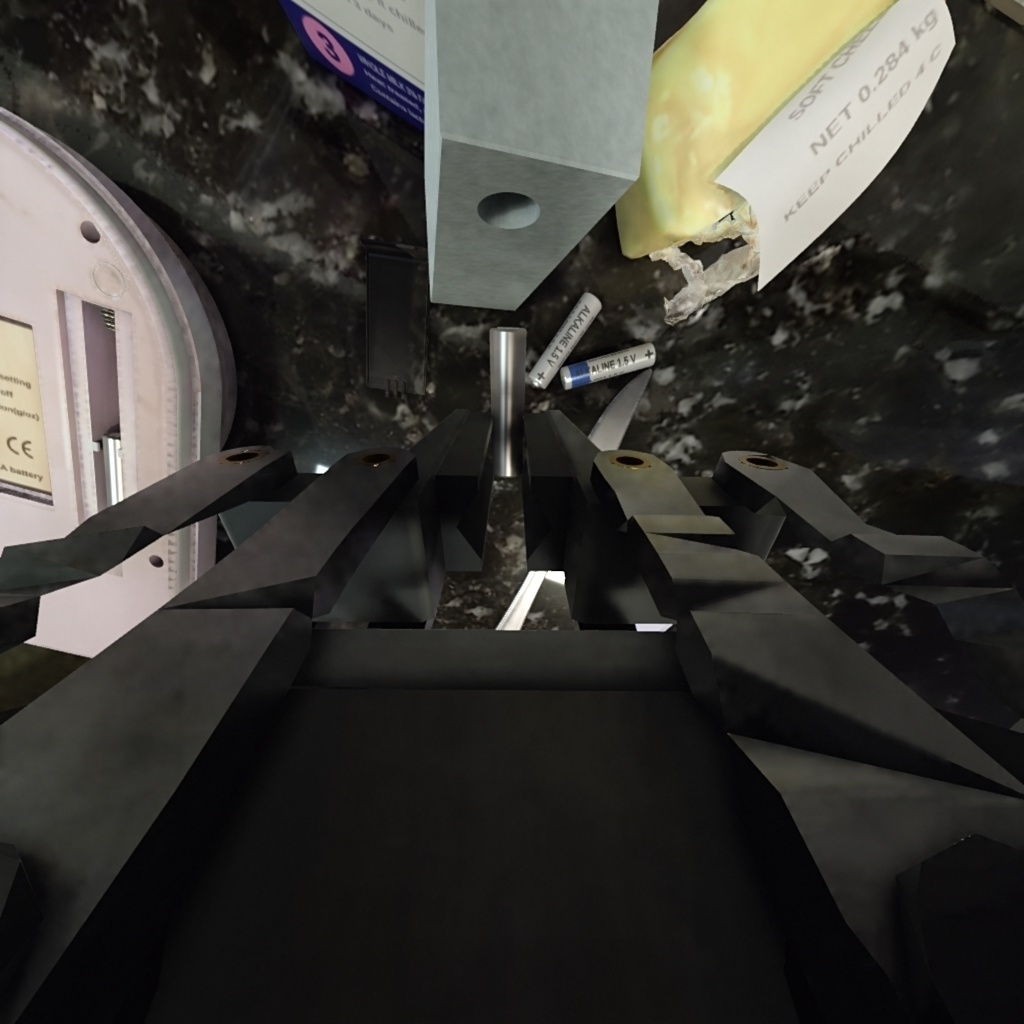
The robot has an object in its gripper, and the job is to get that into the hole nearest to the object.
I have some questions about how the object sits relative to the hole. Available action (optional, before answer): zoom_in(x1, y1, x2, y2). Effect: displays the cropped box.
zoom_in(270, 130, 620, 480)
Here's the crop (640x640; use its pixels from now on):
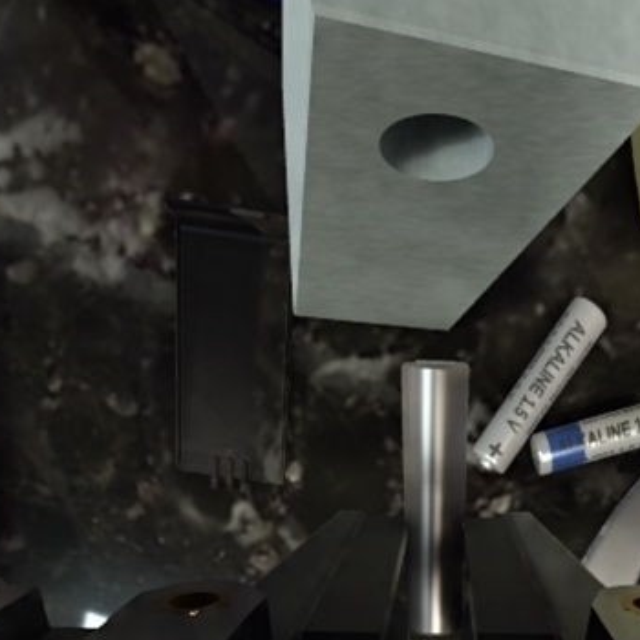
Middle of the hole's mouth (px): (436, 150)
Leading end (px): (435, 361)
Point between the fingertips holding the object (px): (434, 579)
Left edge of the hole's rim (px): (378, 148)
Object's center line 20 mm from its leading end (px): (434, 497)
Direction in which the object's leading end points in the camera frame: [0.01, -0.86, -0.50]
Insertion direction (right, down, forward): [0.02, -0.95, -0.30]
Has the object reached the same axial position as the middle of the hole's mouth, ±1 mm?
No
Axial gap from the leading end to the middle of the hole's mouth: 0.023 m
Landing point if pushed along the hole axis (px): (438, 177)
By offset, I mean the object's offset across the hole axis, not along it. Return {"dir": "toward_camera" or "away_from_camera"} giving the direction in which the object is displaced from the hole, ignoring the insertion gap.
{"dir": "away_from_camera"}
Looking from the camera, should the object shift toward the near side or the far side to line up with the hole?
Near side
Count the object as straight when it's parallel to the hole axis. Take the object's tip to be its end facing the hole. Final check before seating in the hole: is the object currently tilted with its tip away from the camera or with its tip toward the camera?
It is tilted with its tip 12° toward the camera.
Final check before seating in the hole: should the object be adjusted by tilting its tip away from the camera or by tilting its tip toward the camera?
It should be adjusted by tilting its tip 12° away from the camera.
